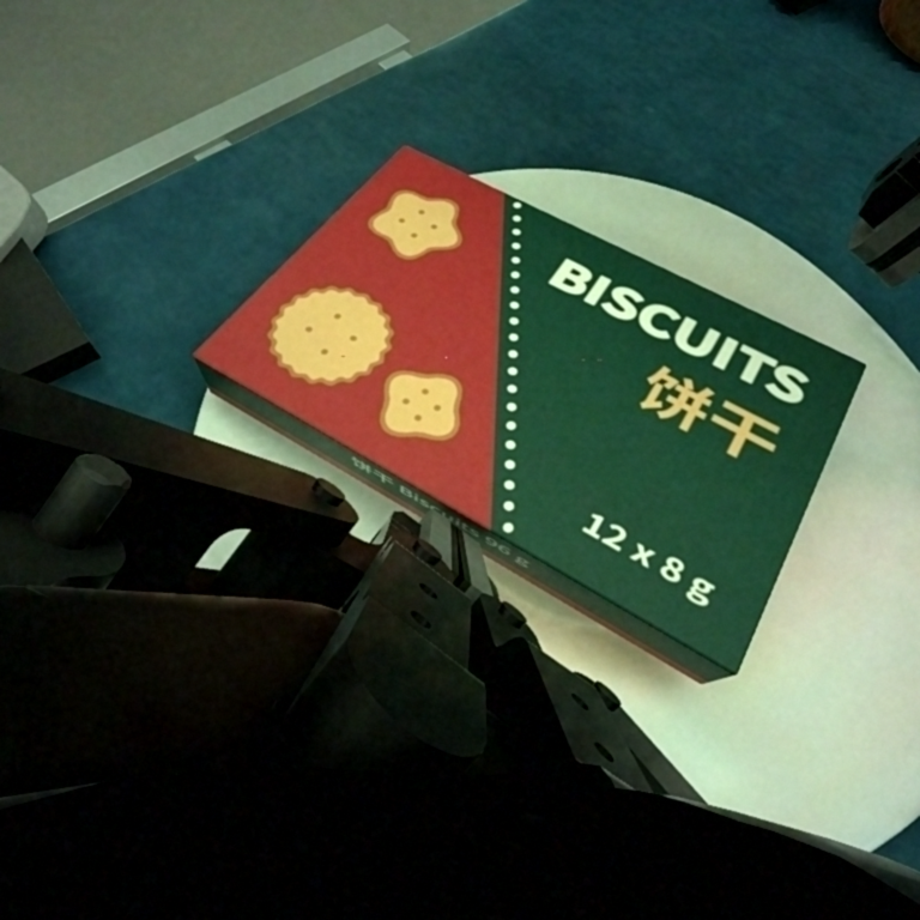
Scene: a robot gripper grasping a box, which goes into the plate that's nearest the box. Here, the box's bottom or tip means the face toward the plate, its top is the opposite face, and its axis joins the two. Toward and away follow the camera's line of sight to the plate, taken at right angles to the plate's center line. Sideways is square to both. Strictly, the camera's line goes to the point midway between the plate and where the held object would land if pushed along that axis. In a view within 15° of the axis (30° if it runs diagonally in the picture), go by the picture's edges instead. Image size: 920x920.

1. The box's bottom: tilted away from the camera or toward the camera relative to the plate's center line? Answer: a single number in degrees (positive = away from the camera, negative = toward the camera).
-1

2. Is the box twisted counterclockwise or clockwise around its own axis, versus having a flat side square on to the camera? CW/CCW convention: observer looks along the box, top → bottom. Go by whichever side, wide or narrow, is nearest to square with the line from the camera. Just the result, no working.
Clockwise

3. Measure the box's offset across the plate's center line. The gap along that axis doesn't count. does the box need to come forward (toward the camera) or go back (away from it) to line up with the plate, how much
forward, 6 mm

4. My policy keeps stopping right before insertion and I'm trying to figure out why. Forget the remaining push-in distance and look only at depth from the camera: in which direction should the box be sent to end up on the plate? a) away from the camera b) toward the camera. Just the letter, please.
b
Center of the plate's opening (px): (609, 460)
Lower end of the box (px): (534, 395)
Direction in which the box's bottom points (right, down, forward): [-0.09, 0.43, 0.90]
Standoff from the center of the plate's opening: 0.003 m
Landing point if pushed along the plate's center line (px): (532, 400)
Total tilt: 1°
